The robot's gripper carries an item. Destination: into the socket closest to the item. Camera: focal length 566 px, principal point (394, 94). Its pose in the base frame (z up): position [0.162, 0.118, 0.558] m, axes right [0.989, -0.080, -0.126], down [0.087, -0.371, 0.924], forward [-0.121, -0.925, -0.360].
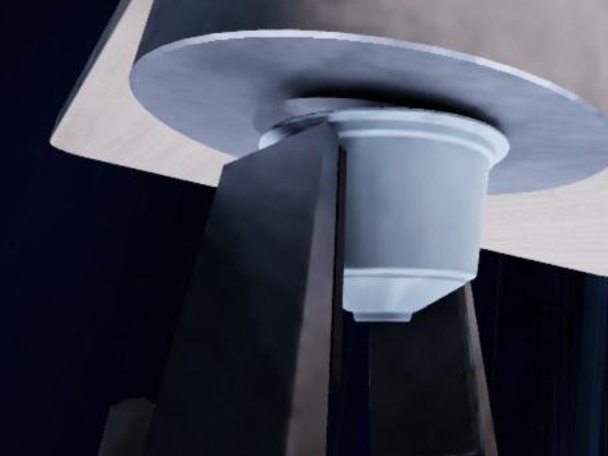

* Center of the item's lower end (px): (384, 145)
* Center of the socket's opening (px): (373, 142)
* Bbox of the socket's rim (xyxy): [251, 97, 495, 174]
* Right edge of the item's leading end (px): (505, 148)
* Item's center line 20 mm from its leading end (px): (383, 237)
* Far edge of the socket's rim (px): (370, 170)
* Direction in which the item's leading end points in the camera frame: [0.00, -0.93, 0.37]
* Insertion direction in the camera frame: [0.13, -0.92, 0.36]
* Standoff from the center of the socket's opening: 4.1 mm
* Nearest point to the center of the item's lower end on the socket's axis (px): (370, 158)
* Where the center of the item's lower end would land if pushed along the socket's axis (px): (386, 127)

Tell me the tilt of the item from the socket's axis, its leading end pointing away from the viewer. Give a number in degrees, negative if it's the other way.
1

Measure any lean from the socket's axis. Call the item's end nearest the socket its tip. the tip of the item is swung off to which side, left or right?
left

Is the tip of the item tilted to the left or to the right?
The tip is tilted to the left.

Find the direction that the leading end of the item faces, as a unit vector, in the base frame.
[-0.12, 0.00, -0.99]

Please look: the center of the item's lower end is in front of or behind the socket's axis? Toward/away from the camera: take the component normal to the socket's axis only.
In front

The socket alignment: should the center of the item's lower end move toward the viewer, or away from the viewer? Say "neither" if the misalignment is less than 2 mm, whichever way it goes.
Away

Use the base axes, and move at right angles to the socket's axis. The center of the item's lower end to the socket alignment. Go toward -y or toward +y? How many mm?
13.1 mm -y
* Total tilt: 7°
